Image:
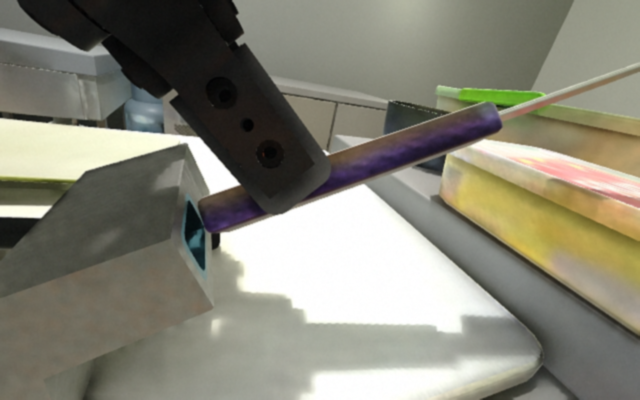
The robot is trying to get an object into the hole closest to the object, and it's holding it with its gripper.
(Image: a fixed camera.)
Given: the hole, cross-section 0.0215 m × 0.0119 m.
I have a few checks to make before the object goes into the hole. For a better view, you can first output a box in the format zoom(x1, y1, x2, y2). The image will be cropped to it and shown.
zoom(150, 110, 410, 370)
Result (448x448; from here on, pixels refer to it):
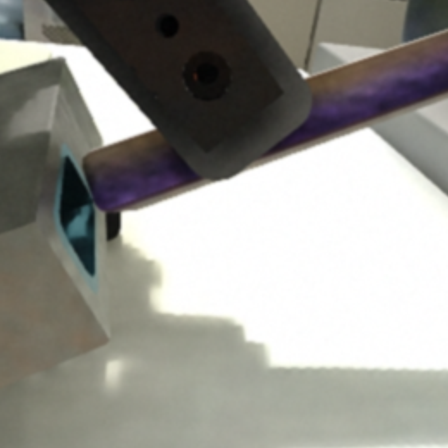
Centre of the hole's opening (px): (79, 212)
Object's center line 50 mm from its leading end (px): (356, 98)
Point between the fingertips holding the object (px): (233, 99)
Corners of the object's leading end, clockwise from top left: (73, 156), (112, 164), (128, 212), (93, 215)
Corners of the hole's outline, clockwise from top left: (65, 149), (94, 203), (95, 285), (58, 223)
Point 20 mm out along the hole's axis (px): (202, 168)
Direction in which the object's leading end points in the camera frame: [-0.94, 0.34, -0.09]
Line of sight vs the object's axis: 73°
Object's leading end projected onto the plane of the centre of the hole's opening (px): (91, 191)

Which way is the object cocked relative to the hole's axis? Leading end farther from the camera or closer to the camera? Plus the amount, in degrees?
Farther, 6°

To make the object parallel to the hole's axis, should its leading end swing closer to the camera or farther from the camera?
Closer

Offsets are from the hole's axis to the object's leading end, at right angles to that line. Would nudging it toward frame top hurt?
Yes

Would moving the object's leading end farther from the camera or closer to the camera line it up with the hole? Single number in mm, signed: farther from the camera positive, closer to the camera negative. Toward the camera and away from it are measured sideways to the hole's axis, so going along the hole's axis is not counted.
-13.0

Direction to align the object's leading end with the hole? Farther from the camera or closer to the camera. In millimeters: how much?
Closer, 13.0 mm

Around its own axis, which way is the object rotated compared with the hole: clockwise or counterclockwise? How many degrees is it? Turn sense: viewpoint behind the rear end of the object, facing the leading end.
Clockwise, 37°

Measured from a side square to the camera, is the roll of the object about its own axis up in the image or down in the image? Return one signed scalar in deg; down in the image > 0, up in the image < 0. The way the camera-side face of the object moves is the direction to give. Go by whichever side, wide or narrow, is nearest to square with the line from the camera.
-7

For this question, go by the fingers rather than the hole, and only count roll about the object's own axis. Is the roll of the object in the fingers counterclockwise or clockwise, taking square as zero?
Clockwise
